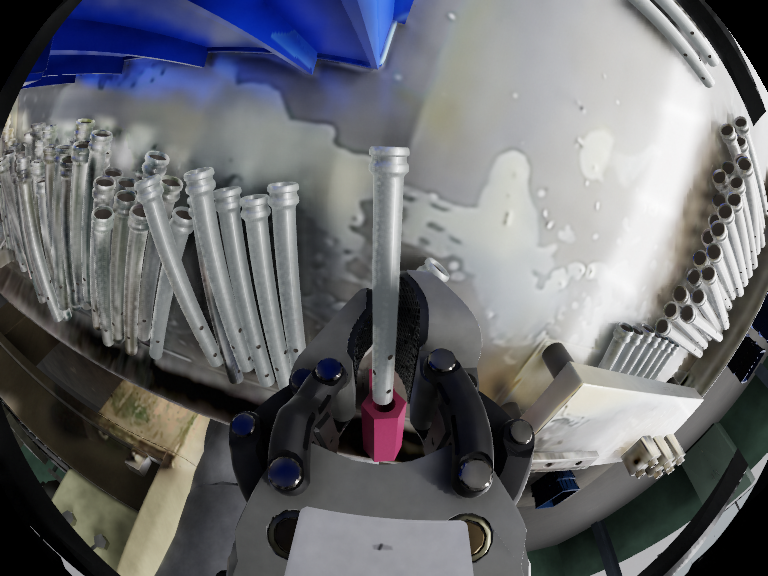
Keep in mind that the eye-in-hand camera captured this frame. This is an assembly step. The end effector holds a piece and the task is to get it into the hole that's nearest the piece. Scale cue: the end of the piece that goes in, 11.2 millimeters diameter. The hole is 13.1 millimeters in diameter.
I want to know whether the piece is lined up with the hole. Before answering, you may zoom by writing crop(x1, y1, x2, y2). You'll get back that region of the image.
crop(340, 340, 440, 440)
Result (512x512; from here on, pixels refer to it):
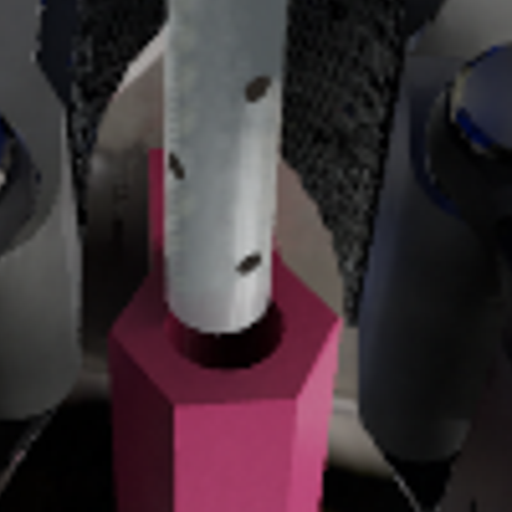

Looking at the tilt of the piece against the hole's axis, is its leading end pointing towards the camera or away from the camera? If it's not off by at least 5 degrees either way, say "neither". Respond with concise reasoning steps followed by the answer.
Leading end at (217, 297)
30 mm back along its center line: (223, 97)
If it were straight, that would be at (223, 97)
The difference has a component of 0.2 px towards the camera
At about 6.78 px/mm, that's 0.2 / 6.78 = 0.0 mm
Its back end leans asin(0.0 / 30) = 0° that way
=> neither

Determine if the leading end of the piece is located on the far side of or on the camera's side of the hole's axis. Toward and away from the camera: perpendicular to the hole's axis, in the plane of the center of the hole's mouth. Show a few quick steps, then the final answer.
Leading end at (217, 297), hole at (225, 325)
Gap along the axis ≈ 2.3 mm
Pushed straight in, it lands at (217, 310)
Its miss has a component of 13.9 px away from the camera
Scale that way ≈ 6.79 px/mm
Offset = 13.9 / 6.79 = 2.0 mm
=> Far side

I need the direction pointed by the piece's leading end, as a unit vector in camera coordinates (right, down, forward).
[-0.02, 0.88, 0.47]

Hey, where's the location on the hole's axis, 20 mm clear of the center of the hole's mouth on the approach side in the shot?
(229, 200)
